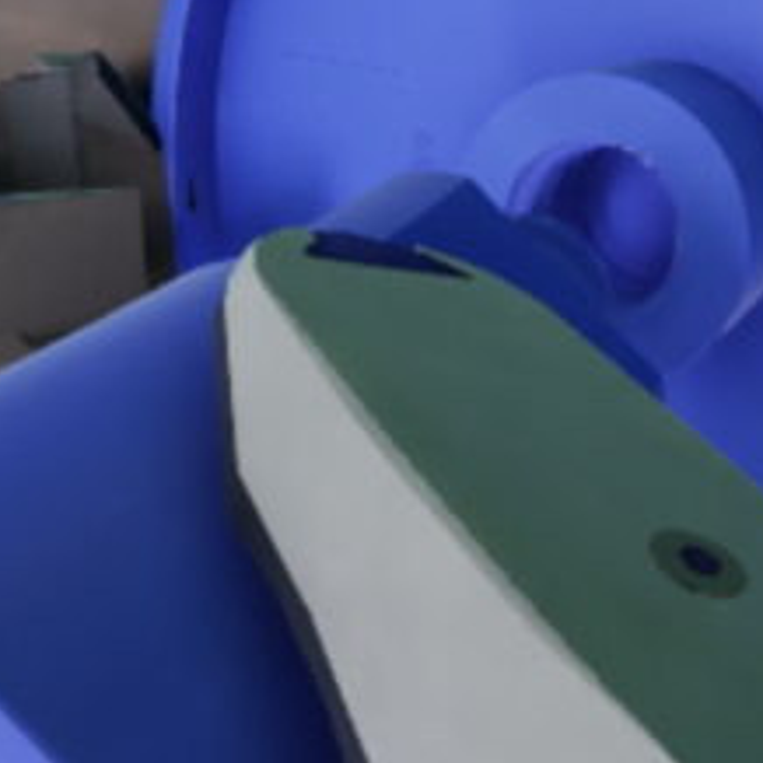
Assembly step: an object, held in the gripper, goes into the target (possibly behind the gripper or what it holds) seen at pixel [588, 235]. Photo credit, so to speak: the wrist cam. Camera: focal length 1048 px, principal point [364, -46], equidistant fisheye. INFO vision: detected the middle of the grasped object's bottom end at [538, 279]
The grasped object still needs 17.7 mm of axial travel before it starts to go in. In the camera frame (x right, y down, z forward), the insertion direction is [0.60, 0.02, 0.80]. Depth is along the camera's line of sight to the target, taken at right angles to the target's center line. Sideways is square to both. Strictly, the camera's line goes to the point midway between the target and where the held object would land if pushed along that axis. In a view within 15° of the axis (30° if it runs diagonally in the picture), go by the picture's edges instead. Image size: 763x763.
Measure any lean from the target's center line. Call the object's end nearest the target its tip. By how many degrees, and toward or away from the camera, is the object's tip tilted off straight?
2 degrees, away from the camera.

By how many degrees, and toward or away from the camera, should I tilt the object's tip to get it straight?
2 degrees, toward the camera.

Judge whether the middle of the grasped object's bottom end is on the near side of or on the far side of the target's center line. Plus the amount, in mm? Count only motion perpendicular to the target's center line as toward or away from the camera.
near side, 0.6 mm

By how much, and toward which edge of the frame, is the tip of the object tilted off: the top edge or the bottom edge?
10° toward the top edge

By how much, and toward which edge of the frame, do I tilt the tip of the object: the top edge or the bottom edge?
10° toward the bottom edge
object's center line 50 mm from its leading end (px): [312, 506]
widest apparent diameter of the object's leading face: 148 px
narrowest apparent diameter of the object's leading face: 129 px
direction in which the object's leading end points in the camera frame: [0.49, -0.10, 0.87]
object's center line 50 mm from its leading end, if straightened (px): [244, 420]
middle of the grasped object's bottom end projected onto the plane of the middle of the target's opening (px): [599, 246]
